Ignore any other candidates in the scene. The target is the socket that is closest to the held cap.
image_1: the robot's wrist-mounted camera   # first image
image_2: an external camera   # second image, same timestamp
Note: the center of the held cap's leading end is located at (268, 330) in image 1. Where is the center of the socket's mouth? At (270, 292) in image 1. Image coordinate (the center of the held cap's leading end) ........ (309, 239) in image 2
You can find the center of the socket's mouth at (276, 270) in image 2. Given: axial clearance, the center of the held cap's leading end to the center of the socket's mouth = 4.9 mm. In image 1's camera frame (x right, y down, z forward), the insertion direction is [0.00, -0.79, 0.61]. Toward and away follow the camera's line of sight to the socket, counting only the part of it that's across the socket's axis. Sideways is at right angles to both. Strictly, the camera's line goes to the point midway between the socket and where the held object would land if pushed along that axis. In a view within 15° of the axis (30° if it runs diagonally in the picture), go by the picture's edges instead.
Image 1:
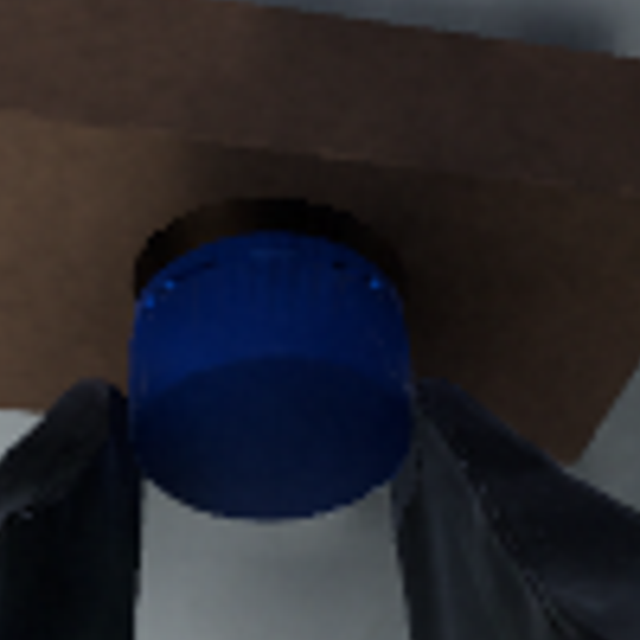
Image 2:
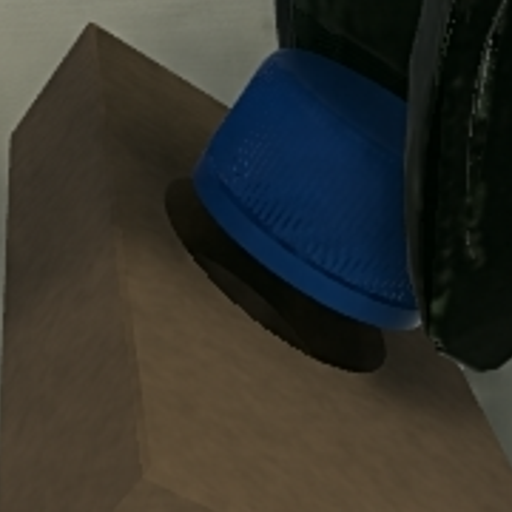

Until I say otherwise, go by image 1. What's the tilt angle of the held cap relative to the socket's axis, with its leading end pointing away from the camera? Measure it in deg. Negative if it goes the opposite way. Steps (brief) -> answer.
Leading end at (268, 330)
10 mm back along its center line: (271, 403)
If it were straight, that would be at (266, 408)
The difference has a component of 4.4 px nearer to the camera
At about 5.47 px/mm, that's 4.4 / 5.47 = 0.8 mm
Its rear end leans asin(0.8 / 10) = 5° that way, so its leading end points further from the camera
Final answer: 5
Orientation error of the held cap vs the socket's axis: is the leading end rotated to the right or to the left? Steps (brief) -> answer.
Leading end at (268, 330)
10 mm back along its center line: (271, 403)
If it were straight, that would be at (266, 408)
The difference has a component of 4.8 px to the right
At about 9.76 px/mm, that's 4.8 / 9.76 = 0.5 mm
Its rear end leans asin(0.5 / 10) = 3° that way, so its leading end points to the left
Final answer: left
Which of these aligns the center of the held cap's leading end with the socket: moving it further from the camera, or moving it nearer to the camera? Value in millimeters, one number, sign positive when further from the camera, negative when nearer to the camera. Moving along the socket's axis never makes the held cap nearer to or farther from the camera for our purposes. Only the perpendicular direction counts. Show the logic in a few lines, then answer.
Image 1: leading end at (268, 330), socket at (270, 292)
Image 2: leading end at (309, 239), socket at (276, 270)
Let g be the gap along the axis, d the offset away from image 1's camera, and s the offset to the right in image 1
s ≈ -0.1 mm
In image 1 it looks 4.2 mm out along the axis: 0.78 g + 0.63 d = 4.2
In image 2 it looks 0.5 mm across the axis (right is positive): 0.8 d - 0.6 s = 0.5
Solving: g = 4.9 mm, d = 0.5 mm
Final answer: -0.5
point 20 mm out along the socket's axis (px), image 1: (266, 447)
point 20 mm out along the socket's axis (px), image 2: (397, 130)
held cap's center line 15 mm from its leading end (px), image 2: (389, 125)
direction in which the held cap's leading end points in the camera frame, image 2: [-0.49, 0.78, 0.38]
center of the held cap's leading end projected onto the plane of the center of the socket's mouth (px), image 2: (280, 272)
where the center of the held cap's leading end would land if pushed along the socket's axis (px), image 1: (269, 295)
